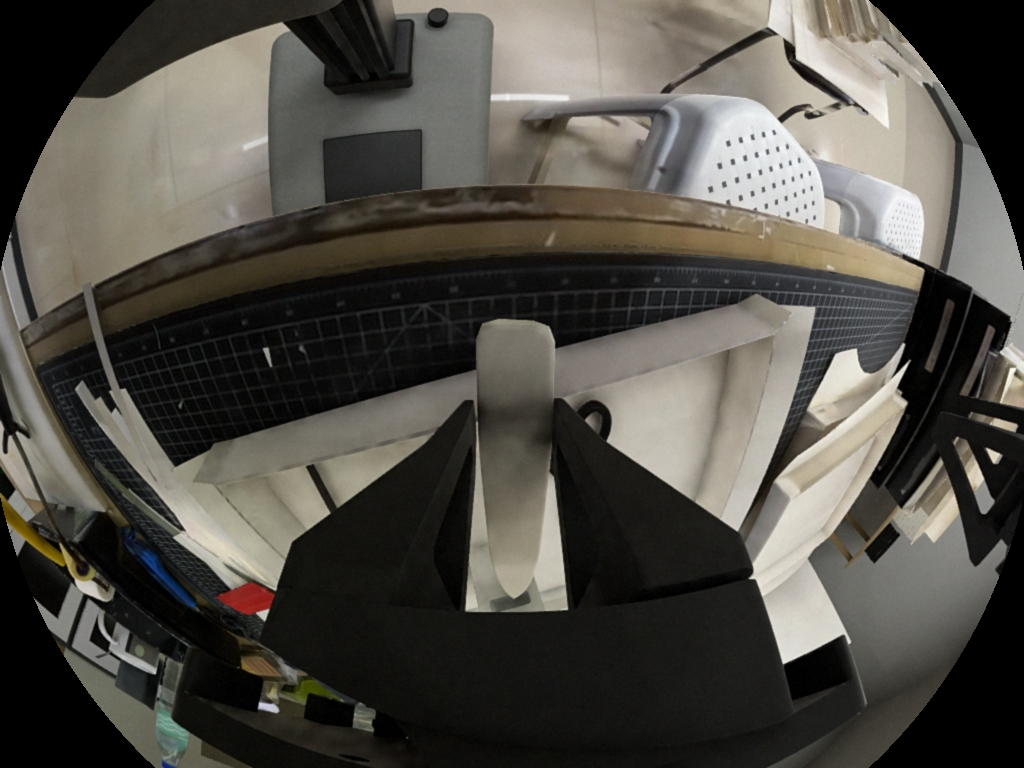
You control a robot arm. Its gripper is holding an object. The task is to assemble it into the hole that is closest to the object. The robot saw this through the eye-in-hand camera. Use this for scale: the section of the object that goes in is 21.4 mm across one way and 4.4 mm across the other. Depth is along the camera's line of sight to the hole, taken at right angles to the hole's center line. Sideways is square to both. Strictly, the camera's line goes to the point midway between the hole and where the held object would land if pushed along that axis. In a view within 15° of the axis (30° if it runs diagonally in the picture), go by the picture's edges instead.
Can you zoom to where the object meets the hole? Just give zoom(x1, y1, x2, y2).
zoom(460, 530, 570, 640)
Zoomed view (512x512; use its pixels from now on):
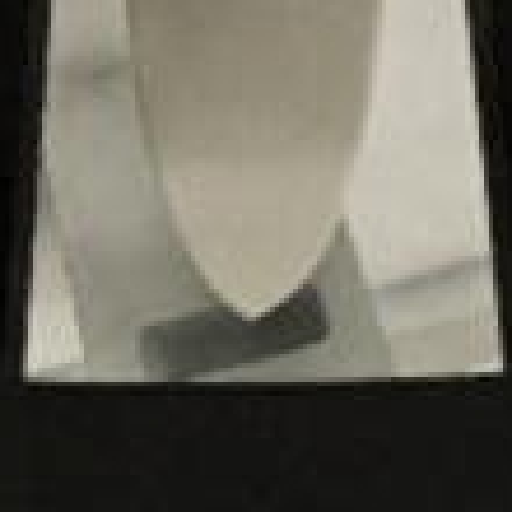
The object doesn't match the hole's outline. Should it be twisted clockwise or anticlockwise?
anticlockwise
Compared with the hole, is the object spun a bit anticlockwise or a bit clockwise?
clockwise
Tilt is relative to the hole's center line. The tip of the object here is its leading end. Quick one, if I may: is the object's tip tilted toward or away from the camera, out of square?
Away
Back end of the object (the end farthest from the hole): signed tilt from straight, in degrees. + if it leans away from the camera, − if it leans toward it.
-4.8°
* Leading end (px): (251, 308)
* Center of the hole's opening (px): (232, 335)
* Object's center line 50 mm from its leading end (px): (253, 151)
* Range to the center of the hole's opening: 25.0 cm
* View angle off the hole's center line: 23.6°
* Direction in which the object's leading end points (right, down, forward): [0.00, 0.82, 0.57]
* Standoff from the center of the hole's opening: 7.8 mm
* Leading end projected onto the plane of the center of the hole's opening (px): (260, 328)
